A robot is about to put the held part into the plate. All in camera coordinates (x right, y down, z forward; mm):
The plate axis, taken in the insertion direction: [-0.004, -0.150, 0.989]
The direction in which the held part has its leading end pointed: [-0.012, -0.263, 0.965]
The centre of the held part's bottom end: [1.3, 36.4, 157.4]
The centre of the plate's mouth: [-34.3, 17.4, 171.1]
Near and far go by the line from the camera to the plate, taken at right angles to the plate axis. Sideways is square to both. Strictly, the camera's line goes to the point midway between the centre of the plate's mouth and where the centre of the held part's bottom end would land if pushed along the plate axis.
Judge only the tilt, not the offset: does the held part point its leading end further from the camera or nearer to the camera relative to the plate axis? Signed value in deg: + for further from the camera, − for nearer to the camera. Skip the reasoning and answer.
-6

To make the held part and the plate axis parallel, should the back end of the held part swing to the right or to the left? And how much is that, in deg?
left, 2°

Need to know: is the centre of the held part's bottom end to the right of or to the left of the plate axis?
right

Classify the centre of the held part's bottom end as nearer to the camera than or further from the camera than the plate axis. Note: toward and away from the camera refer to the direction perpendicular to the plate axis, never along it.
further
